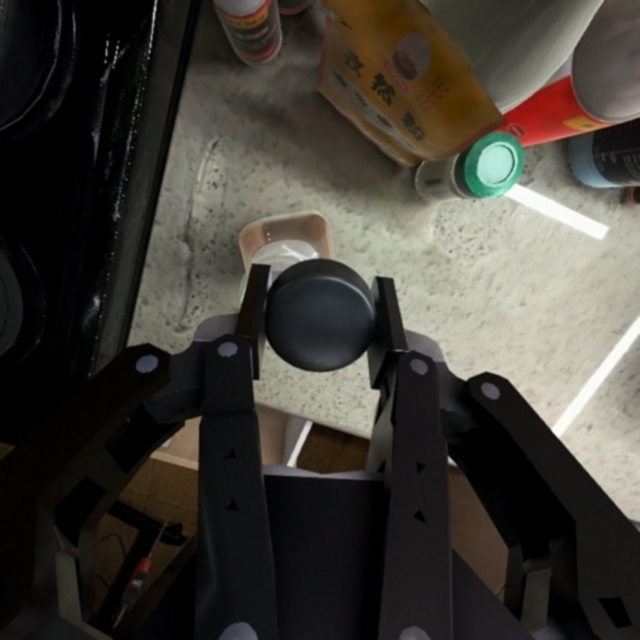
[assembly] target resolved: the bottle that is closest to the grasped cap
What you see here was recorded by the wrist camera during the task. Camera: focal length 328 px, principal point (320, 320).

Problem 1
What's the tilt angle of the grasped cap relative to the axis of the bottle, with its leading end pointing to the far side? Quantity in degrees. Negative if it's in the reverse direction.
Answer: -6

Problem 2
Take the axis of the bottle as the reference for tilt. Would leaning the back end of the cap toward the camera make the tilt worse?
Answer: No

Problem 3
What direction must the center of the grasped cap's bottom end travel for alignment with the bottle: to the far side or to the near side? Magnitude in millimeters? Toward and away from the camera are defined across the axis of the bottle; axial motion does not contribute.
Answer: 6.1 mm to the far side

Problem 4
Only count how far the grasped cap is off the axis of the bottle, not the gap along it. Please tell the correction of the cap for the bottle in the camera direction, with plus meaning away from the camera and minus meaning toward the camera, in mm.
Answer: +6.1 mm

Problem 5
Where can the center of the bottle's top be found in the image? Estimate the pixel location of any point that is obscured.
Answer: (277, 307)

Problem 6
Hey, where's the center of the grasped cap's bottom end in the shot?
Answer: (319, 308)

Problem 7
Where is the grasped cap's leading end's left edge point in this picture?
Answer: (266, 302)

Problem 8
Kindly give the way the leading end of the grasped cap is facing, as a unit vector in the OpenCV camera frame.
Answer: [-0.03, -0.43, 0.90]

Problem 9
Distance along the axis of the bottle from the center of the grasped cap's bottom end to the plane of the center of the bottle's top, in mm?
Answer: 14.7 mm

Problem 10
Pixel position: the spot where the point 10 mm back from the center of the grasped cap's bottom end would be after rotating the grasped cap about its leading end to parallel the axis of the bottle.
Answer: (320, 317)

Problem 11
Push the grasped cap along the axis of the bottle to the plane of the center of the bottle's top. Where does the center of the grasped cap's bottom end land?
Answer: (318, 297)

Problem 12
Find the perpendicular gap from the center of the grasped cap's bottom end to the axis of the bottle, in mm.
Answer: 17.7
